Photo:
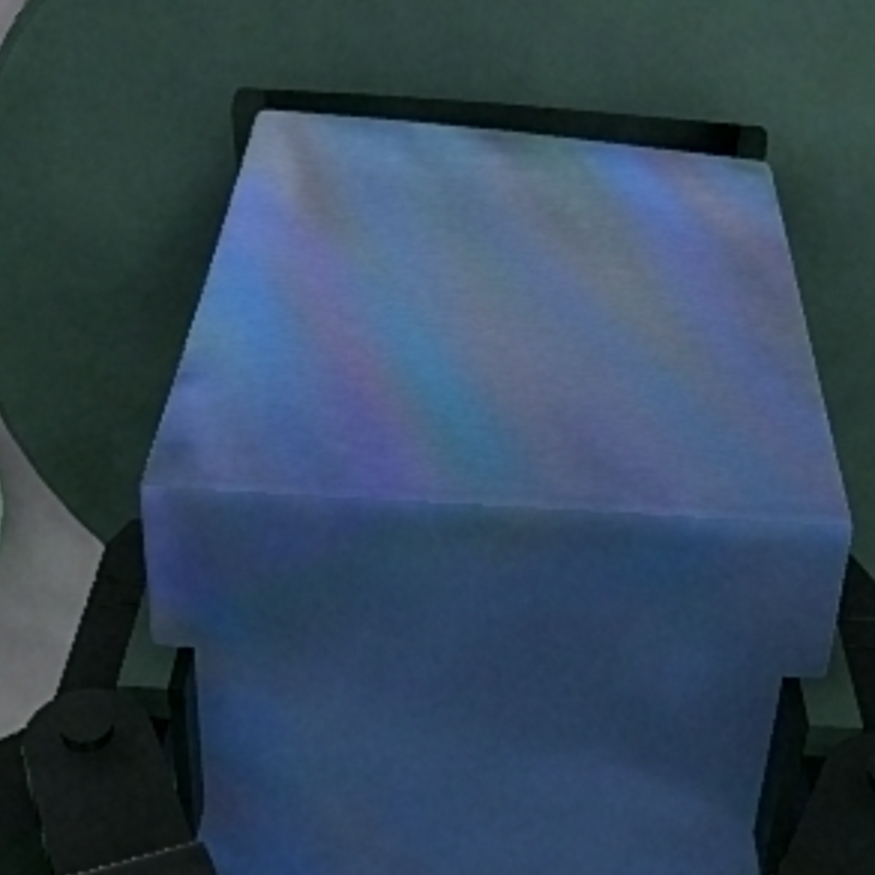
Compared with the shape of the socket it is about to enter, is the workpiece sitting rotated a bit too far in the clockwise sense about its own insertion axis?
Yes
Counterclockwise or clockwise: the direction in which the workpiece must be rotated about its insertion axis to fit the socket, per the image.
counterclockwise
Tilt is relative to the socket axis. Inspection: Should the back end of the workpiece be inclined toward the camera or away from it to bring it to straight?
The back end should be inclined 5.3° away from the camera.
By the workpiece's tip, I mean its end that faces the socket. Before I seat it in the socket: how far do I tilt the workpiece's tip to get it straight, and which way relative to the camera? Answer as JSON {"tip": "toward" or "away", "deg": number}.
{"tip": "toward", "deg": 5.3}
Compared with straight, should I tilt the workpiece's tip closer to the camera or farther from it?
Closer to the camera.
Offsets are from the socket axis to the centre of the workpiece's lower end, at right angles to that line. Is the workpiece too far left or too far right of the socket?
right
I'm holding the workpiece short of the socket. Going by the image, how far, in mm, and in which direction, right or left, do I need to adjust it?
0.8 mm, left
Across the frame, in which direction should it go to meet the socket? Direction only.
left
